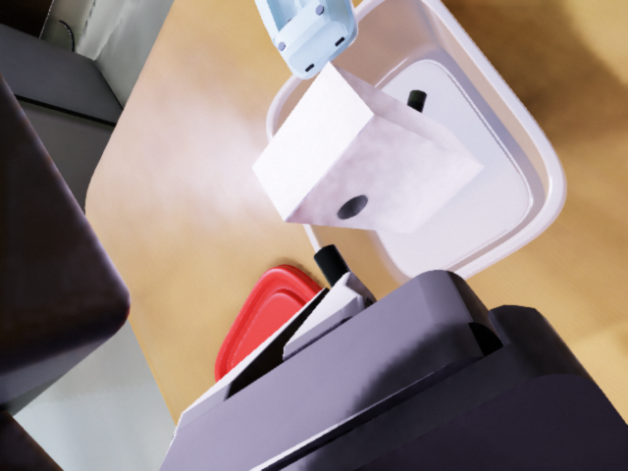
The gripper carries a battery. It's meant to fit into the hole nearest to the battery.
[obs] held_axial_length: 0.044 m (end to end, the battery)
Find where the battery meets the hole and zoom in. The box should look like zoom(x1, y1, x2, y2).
zoom(220, 110, 440, 330)
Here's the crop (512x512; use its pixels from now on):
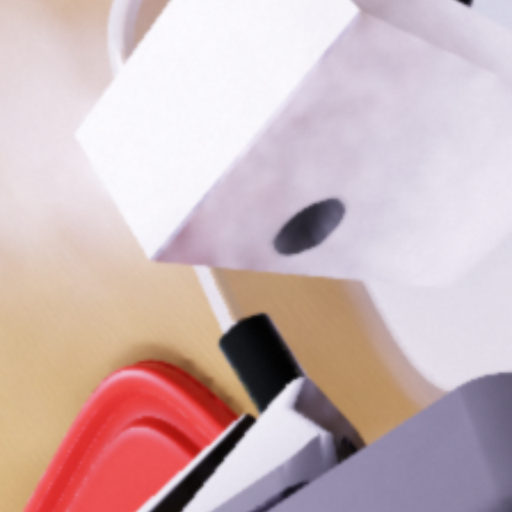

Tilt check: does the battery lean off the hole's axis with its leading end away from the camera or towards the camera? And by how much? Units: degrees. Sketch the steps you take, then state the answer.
If it were straight, the battery would be seen about 66° from end-on
It's seen about 73° from end-on
Its tail end leans 73 - 66 = 7° away from the camera, so its leading end points towards the camera
Answer: towards, 7°

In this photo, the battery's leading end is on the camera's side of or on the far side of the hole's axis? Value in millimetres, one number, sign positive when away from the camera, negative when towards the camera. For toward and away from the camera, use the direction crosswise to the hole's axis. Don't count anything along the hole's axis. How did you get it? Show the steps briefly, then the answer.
Leading end at x=238, y=322, hole at x=309, y=228
Gap along the axis ≈ 11.3 mm
Pushed straight in, it lands at x=207, y=273
Its miss has a component of 18.7 px towards the camera
Scale that way ≈ 2.53 px/mm
Offset = 18.7 / 2.53 = 7.4 mm
Answer: -7.4
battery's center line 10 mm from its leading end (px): x=268, y=370
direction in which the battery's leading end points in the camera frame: [-0.50, -0.80, 0.32]
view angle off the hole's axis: 63°
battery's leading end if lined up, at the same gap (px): x=342, y=274
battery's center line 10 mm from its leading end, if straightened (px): x=267, y=368
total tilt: 8°
